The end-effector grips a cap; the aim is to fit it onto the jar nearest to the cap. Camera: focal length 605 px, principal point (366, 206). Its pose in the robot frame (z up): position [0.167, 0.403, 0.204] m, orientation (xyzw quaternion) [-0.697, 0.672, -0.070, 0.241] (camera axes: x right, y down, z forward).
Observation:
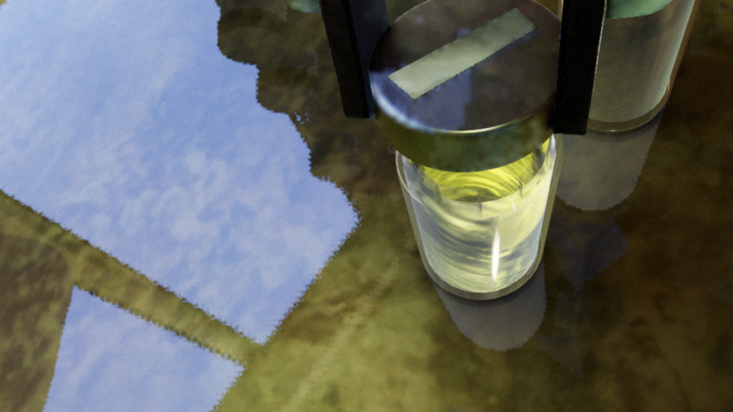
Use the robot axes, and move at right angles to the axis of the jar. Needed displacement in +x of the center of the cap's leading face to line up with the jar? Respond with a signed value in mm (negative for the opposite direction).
-6
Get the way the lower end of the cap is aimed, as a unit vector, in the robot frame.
[-0.11, 0.02, -0.99]
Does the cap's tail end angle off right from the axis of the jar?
yes
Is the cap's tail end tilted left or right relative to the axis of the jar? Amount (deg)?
2 degrees right
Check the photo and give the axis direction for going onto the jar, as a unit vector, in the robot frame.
[0.00, 0.00, -1.00]
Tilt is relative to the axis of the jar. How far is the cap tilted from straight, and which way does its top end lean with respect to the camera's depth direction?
6 degrees, top end away from the camera
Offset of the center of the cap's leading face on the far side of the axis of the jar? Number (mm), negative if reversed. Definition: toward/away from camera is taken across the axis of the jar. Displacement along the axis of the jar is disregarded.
6
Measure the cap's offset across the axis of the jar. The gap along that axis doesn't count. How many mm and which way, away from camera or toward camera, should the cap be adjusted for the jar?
6 mm toward the camera.
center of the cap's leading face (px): (468, 95)
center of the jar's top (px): (473, 120)
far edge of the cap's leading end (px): (459, 29)
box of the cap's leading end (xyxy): [375, 28, 568, 173]
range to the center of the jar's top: 14.8 cm
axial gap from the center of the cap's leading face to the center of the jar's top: 3 mm
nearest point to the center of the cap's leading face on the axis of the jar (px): (473, 114)
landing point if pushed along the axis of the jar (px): (469, 101)
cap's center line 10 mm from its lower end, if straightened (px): (465, 69)
